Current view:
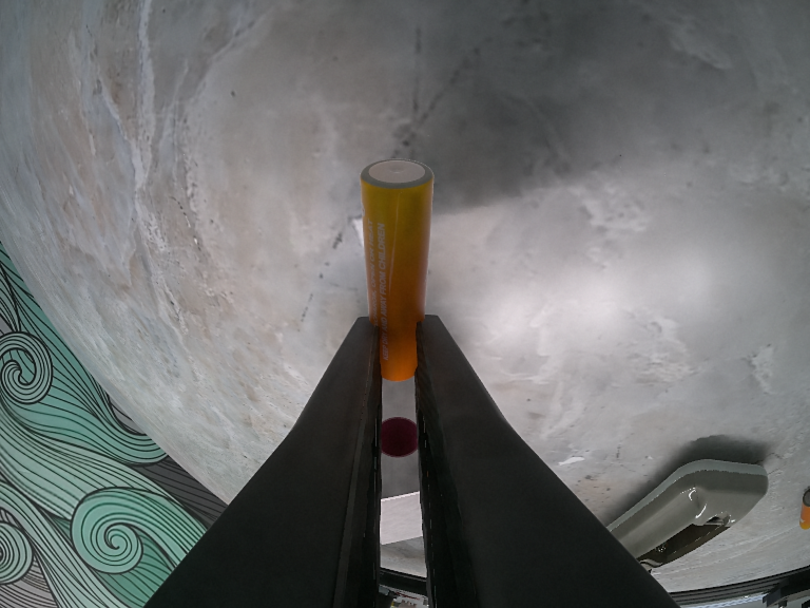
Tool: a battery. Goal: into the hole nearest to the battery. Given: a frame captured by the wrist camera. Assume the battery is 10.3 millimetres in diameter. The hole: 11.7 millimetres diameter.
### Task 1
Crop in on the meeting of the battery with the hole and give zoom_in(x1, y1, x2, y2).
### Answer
zoom_in(210, 160, 570, 520)
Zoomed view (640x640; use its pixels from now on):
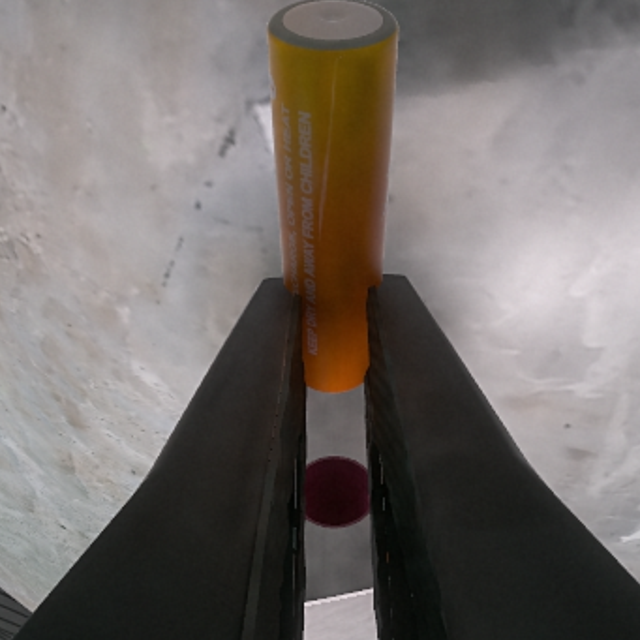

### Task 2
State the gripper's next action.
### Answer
Swing the battery's back end 4 deg to the far side, pivoting on its leading end. Shift the battery 2.3 mm to the near side. Then slide it straight in.

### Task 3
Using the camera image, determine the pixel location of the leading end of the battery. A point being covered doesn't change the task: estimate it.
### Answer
(332, 365)

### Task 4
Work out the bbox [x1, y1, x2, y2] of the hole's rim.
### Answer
[295, 458, 373, 525]

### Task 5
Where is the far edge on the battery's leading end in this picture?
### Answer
(332, 333)

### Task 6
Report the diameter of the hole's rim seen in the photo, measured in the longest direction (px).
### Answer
79

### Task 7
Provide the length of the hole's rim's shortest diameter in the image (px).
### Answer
66

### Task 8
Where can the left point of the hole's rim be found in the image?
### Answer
(294, 491)

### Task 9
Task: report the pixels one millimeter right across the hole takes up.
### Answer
6.7

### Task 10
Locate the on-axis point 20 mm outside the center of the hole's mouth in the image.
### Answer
(332, 411)

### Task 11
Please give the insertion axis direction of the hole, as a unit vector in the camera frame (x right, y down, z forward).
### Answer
[0.00, 0.77, 0.64]

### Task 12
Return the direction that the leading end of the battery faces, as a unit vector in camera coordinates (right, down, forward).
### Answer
[-0.01, 0.72, 0.69]

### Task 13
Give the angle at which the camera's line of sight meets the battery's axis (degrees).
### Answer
37

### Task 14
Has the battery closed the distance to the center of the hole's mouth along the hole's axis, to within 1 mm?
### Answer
No

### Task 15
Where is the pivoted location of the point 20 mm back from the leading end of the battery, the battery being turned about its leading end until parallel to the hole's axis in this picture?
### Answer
(330, 235)

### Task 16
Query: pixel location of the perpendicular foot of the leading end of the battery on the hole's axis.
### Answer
(332, 380)

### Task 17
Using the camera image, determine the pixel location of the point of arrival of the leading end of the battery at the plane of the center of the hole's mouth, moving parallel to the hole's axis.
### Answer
(335, 478)
